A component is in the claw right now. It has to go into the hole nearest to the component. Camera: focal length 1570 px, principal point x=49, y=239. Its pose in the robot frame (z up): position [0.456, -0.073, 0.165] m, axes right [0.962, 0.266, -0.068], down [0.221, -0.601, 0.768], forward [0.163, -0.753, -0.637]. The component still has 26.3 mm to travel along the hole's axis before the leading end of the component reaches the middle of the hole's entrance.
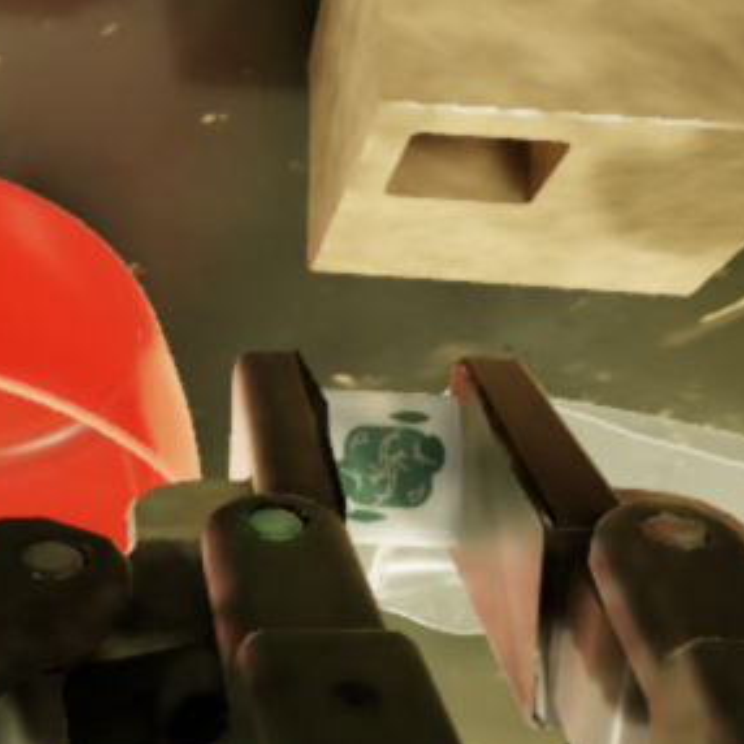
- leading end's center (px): x=373, y=397
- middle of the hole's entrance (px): x=473, y=170
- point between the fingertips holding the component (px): x=372, y=438
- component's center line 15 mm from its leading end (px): x=371, y=535
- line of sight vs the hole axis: 66°
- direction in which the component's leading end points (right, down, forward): [0.05, -0.98, 0.19]
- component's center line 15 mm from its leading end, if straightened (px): x=374, y=533
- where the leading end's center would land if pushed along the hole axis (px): x=372, y=180
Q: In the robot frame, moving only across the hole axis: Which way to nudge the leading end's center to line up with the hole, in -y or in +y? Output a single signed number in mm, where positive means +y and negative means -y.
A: 6.8
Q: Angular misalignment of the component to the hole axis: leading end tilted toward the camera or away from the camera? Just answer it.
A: toward
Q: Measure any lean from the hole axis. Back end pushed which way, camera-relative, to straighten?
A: Toward the camera.
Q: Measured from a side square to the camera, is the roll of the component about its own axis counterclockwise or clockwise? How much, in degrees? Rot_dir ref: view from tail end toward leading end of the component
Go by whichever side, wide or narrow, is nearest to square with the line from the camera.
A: clockwise, 11°
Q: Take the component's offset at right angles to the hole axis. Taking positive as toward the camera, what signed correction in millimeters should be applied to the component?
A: +2.1 mm
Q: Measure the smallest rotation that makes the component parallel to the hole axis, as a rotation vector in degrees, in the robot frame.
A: [-10, -4, 0]
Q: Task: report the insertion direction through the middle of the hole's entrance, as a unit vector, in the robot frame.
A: [-0.08, 0.30, -0.95]
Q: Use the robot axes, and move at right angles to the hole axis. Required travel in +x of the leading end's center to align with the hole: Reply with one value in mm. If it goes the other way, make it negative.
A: 9.2
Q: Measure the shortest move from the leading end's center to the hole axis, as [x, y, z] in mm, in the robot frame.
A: [9.2, 6.8, 1.4]
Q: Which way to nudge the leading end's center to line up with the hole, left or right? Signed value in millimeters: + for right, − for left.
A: 11.3
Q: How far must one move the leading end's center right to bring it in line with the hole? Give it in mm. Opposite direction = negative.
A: 11.3
